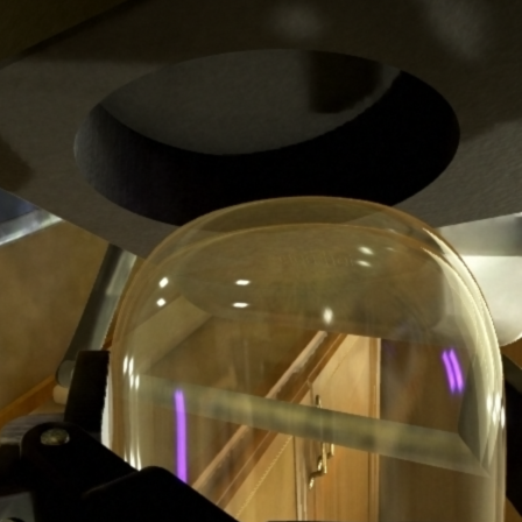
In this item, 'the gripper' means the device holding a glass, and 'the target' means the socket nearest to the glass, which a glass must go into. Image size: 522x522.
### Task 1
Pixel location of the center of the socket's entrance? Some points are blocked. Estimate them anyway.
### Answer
[258, 164]
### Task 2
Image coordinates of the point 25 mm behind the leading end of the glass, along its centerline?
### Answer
[293, 338]
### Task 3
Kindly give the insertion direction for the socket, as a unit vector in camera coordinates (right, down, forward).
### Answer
[0.04, -0.98, 0.22]
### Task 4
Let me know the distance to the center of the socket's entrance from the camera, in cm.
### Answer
16.8 cm
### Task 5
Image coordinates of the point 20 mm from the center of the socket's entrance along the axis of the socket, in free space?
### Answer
[258, 247]
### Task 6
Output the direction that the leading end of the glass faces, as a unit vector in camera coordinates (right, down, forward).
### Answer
[0.01, -0.98, 0.17]
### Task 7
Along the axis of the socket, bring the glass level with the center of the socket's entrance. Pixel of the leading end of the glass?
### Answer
[290, 175]
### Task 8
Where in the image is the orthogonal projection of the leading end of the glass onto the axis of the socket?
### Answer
[258, 223]
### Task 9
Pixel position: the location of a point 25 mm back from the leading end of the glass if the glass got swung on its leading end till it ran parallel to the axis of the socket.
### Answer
[291, 337]
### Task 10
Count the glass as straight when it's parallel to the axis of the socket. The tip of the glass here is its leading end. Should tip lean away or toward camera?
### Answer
away
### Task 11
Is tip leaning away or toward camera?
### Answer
toward
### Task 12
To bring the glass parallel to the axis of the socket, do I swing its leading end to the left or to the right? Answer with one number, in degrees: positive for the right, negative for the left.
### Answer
1
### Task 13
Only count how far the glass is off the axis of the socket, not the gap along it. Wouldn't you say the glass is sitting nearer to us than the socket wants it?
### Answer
No
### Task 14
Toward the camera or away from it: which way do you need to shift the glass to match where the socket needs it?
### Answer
Toward
